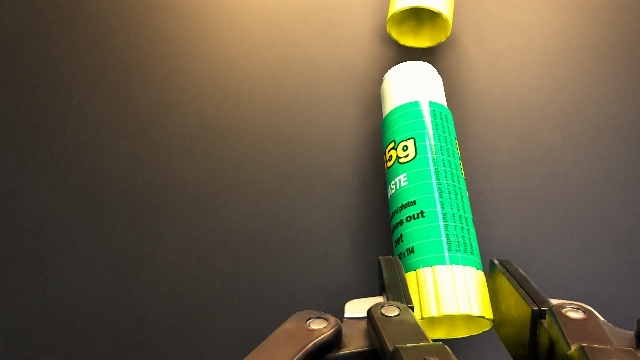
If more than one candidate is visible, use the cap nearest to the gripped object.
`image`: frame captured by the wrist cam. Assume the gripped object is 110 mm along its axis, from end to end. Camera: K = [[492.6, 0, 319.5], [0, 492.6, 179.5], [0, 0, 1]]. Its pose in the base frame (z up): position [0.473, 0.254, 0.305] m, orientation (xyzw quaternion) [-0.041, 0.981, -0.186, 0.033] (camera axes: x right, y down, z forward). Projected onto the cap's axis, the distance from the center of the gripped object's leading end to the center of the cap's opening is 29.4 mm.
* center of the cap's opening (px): (418, 28)
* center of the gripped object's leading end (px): (409, 80)
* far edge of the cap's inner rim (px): (415, 46)
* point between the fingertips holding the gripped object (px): (441, 284)
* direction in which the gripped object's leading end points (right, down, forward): [-0.01, -0.85, 0.53]
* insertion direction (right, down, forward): [0.19, -0.92, 0.35]
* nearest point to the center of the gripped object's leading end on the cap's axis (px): (410, 81)
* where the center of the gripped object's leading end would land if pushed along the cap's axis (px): (417, 27)
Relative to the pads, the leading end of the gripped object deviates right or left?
left
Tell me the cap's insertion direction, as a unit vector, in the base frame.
[-0.09, -1.00, 0.00]
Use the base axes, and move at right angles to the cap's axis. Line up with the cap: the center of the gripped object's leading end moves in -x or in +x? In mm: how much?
0.4 mm -x
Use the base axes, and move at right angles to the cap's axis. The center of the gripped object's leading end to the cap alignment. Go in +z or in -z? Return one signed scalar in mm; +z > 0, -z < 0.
-0.9
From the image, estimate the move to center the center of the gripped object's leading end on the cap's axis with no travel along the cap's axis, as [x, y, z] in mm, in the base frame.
[-0.4, 0.0, -0.9]
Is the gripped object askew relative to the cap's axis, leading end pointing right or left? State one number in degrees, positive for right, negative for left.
-12
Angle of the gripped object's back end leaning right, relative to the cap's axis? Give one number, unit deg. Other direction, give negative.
12
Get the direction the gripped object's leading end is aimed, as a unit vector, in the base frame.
[0.12, -0.98, -0.18]
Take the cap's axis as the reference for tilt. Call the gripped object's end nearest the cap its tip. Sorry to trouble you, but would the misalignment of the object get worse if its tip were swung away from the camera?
Yes
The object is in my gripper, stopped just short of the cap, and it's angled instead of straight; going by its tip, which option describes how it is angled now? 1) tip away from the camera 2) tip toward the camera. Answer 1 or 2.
1
